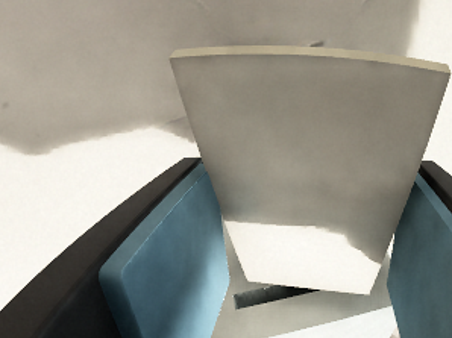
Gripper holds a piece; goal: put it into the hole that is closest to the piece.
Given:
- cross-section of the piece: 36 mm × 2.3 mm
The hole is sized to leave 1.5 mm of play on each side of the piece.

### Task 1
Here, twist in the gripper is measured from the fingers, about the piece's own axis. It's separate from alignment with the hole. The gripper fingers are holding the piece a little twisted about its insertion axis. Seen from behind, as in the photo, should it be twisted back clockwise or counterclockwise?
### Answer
Counterclockwise
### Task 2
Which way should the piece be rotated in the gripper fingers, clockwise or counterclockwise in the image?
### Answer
Counterclockwise
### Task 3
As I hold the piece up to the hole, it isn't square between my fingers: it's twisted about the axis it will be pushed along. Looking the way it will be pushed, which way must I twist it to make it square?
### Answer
Counterclockwise
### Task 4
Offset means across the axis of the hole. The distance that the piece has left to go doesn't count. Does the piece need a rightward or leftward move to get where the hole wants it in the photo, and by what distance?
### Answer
Leftward, 3.7 mm
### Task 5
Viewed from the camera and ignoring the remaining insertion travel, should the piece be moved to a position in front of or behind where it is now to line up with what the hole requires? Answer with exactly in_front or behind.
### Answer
behind
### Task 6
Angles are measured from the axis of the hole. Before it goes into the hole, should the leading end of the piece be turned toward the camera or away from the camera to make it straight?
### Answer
toward
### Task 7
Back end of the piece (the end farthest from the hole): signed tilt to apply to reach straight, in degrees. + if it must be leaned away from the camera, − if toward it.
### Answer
5°
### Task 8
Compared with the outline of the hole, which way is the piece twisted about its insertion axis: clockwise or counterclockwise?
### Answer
It's twisted clockwise.
